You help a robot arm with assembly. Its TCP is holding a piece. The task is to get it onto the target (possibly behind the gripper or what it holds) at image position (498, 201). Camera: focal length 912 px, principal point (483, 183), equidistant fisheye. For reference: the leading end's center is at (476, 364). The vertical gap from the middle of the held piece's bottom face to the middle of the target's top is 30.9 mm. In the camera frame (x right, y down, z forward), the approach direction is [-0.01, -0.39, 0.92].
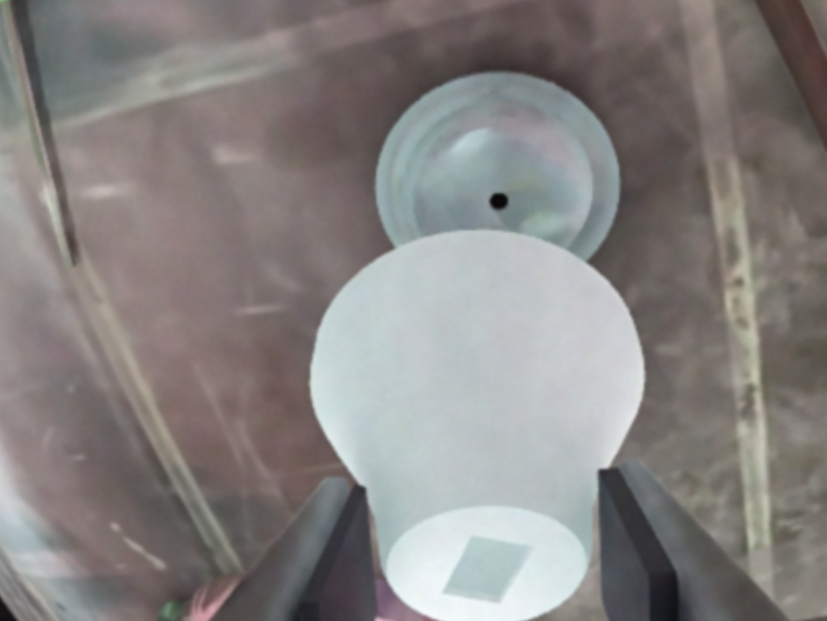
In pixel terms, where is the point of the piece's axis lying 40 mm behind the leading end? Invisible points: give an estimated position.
(484, 534)
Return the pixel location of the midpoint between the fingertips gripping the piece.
(487, 543)
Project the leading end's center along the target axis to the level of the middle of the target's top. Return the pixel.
(475, 281)
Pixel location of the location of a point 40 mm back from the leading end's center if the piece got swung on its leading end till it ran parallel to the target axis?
(478, 519)
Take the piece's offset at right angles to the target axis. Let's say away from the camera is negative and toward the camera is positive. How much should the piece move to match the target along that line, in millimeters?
+18.0 mm
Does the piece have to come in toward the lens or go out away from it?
in
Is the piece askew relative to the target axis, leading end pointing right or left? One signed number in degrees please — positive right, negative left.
-1
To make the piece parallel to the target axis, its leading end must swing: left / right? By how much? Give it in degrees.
Right, 1°
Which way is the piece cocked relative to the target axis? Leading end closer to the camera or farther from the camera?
Closer
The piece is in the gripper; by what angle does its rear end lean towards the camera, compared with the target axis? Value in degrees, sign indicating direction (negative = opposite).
-5
